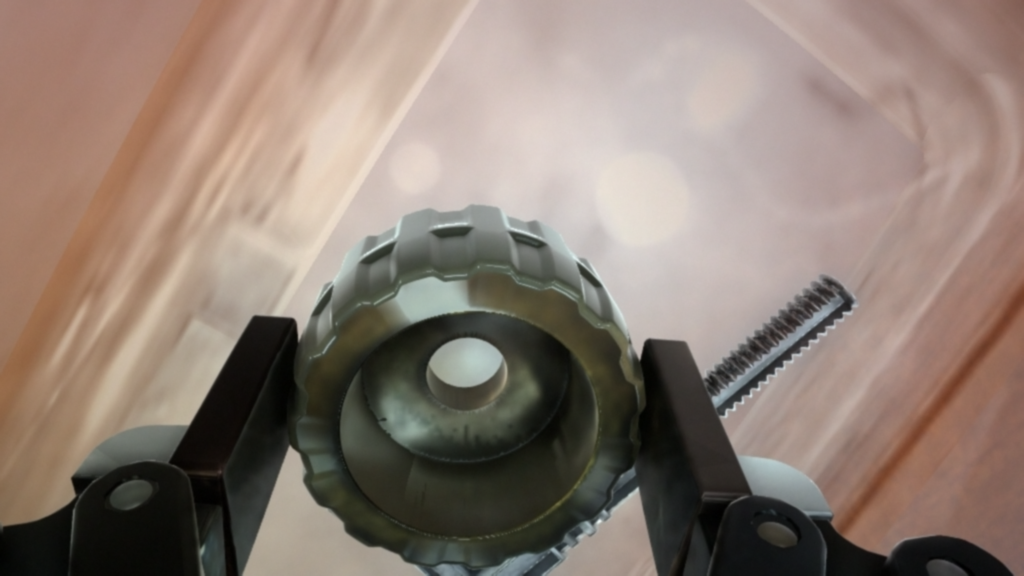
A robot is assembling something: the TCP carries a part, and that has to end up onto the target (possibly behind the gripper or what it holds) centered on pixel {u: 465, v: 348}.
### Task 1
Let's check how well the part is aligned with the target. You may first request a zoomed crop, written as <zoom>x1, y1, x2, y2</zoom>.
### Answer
<zoom>240, 140, 660, 560</zoom>
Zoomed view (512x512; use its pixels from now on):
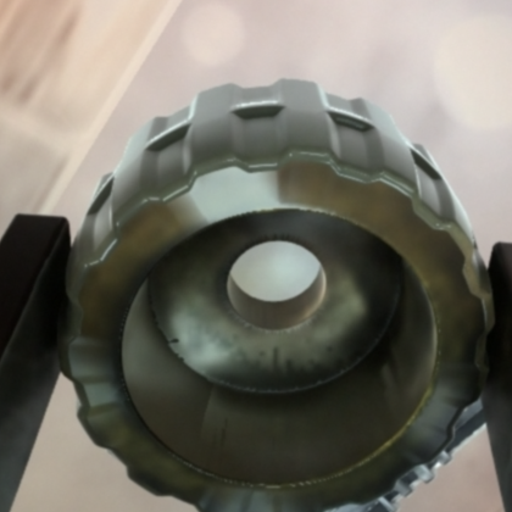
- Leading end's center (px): (274, 257)
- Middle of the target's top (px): (275, 254)
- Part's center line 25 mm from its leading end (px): (281, 338)
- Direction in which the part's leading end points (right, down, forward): [-0.10, -0.35, 0.93]
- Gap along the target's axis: 3 mm
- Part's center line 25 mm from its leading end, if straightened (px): (275, 326)
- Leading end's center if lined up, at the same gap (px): (275, 260)
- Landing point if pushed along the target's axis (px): (274, 251)
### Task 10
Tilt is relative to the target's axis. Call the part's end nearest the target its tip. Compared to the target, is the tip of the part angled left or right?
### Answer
Left.
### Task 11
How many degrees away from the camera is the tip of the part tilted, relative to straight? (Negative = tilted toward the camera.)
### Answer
-4.3°
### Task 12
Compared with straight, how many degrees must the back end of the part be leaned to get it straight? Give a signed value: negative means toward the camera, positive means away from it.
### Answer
-4.3°
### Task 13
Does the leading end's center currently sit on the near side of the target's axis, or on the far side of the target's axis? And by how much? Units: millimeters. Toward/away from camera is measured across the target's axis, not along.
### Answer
Near side, 1 mm
